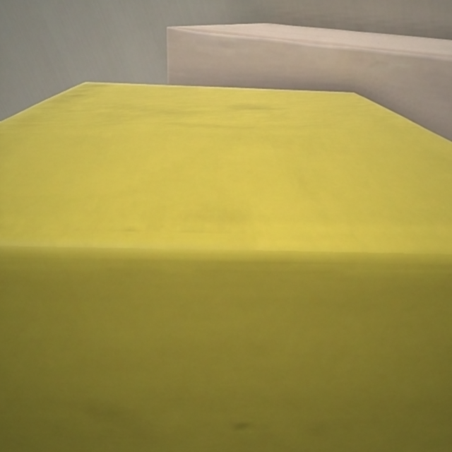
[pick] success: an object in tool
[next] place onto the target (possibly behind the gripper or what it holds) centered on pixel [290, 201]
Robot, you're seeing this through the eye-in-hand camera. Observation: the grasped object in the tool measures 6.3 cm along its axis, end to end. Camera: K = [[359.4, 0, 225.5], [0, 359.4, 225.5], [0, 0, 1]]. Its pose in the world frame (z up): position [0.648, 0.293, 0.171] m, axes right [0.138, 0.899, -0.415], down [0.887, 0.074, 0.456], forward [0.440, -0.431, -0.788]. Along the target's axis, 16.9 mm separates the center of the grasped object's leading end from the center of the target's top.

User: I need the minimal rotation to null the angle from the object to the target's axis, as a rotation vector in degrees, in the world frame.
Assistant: [26, -4, 0]

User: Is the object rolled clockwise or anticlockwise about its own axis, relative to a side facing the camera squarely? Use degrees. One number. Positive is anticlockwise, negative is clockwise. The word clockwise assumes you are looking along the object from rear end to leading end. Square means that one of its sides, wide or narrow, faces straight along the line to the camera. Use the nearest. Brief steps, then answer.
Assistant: Across its leading end, its midline runs from x=100, y=206 to x=331, y=212
Square to the camera, that would run from x=101, y=212 to x=332, y=207
So it's rolled about 3° clockwise
=> -3

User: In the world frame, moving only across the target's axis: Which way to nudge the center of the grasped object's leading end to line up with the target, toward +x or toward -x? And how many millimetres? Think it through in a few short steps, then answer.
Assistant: Move to the right ≈ 14.5 mm, along [0.15, 0.99, 0.00]
Move toward the bottom of the picture ≈ 2.2 mm, along [0.99, -0.15, 0.00]
x: 14.5 × 0.15 + 2.2 × 0.99 = 4.4 mm
=> +x, 4.4 mm

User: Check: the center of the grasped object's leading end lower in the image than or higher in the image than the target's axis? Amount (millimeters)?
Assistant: Higher, 2.2 mm

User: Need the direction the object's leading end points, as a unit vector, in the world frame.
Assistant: [-0.06, -0.44, -0.90]

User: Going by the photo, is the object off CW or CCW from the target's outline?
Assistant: It's off 2° CCW.

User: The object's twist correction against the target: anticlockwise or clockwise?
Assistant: The twist correction is clockwise.

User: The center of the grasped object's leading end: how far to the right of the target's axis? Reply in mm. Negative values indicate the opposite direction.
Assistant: -14.5

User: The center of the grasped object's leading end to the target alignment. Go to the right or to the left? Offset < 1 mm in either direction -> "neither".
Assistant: Right
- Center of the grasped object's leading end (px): x=217, y=209
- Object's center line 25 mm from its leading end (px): x=219, y=267
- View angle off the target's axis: 29°
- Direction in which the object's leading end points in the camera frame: [-0.03, -0.49, 0.87]
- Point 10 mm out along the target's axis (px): x=279, y=216
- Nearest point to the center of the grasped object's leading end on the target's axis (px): x=271, y=228
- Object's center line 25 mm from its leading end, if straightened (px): x=163, y=261
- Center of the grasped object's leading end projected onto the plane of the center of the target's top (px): x=242, y=185
